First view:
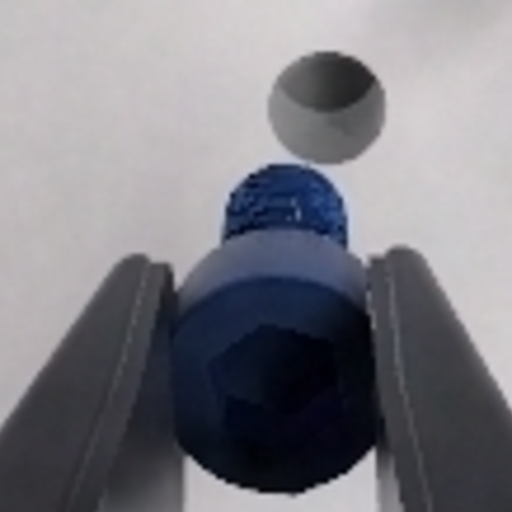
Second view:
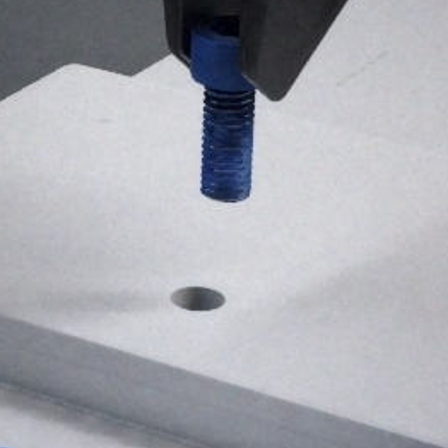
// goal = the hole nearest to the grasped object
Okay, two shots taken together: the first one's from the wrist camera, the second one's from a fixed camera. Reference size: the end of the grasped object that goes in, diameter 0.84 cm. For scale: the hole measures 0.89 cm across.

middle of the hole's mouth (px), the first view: [327, 108]
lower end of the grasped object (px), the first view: [285, 218]
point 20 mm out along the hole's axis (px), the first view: [330, 195]
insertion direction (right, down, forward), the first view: [-0.02, -0.23, 0.97]
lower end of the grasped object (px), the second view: [225, 192]
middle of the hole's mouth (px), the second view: [197, 298]
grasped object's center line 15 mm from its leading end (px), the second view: [230, 107]
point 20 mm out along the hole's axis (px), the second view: [203, 187]
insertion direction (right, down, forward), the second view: [-0.04, 0.90, 0.42]
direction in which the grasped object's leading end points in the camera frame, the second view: [-0.04, 0.90, 0.44]
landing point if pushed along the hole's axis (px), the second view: [219, 300]
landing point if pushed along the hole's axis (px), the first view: [288, 132]
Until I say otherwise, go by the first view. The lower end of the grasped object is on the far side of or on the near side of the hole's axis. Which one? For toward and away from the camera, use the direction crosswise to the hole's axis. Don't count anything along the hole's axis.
far side
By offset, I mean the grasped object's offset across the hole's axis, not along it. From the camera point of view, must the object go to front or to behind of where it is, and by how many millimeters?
To front, 1.9 mm
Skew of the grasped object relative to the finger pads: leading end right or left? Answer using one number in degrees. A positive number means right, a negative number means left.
0.3
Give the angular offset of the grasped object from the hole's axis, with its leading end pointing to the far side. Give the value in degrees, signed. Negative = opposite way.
1.1
